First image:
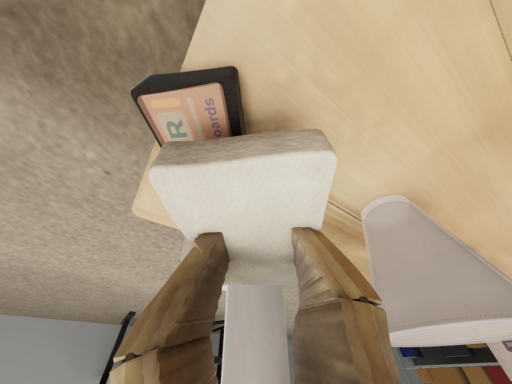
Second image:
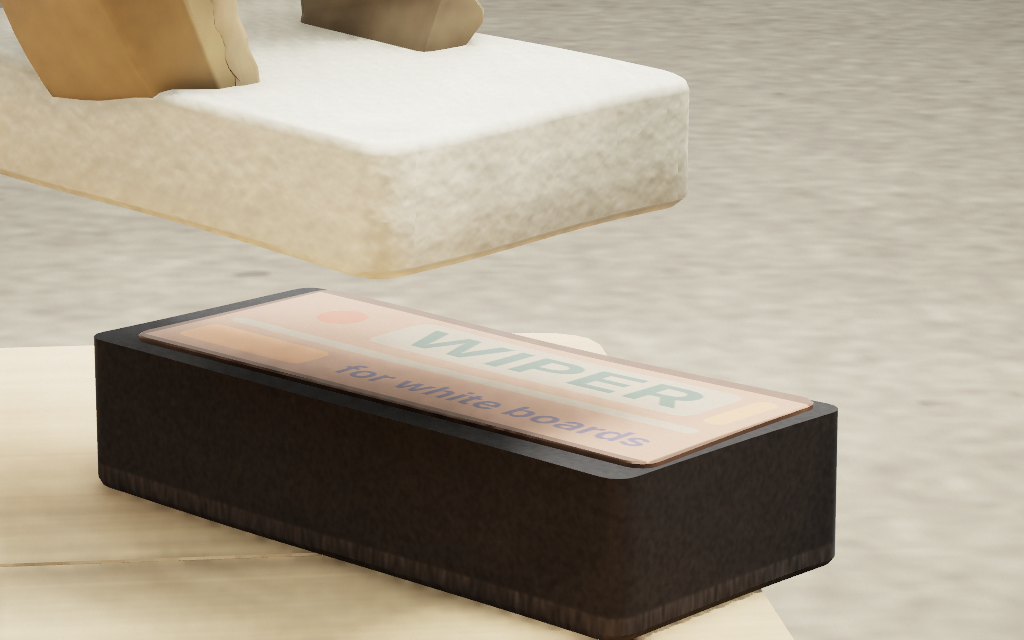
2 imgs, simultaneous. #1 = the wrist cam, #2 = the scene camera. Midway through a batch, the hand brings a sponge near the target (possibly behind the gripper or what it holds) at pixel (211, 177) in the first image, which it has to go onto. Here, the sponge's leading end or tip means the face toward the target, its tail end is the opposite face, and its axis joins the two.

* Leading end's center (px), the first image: (254, 218)
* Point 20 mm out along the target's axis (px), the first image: (207, 196)
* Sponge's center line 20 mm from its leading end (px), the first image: (254, 246)
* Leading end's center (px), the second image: (283, 172)
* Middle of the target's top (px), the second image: (443, 366)
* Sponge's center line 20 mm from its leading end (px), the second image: (284, 53)
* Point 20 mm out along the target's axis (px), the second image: (443, 253)
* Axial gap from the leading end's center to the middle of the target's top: 38.2 mm
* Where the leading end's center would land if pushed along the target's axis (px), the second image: (287, 397)
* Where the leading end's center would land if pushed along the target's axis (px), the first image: (253, 178)

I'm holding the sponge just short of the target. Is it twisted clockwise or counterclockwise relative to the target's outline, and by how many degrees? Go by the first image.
Counterclockwise, 1.6 degrees.

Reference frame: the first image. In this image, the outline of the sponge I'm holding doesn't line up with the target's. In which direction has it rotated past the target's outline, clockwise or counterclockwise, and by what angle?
Counterclockwise, 1.6°.

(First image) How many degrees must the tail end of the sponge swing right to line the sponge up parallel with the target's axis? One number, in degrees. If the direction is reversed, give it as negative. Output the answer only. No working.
-0.2

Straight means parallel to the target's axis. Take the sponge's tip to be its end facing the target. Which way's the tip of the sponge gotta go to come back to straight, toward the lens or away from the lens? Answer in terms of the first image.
Toward
